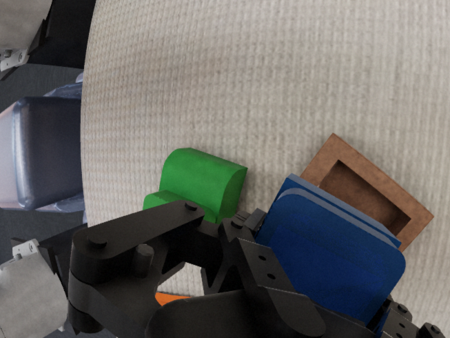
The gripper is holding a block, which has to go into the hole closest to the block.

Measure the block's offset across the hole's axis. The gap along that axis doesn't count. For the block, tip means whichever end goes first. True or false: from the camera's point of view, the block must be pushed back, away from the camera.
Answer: False
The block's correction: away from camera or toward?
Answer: Toward the camera.
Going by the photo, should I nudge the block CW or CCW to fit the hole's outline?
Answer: Nudge it 8° CW.
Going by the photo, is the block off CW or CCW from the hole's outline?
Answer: It's off 8° CCW.
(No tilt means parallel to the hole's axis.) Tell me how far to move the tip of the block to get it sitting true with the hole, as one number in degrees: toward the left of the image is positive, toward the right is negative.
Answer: -9°
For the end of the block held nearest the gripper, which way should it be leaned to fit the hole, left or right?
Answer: left
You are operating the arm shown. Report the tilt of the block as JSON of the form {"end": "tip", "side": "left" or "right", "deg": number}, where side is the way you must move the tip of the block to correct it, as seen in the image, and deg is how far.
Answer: {"end": "tip", "side": "right", "deg": 9}
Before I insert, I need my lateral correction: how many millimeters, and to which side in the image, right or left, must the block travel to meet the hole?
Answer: 16 mm, right
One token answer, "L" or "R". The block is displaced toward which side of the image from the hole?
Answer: L
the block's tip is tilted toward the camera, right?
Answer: no
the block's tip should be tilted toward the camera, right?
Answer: yes
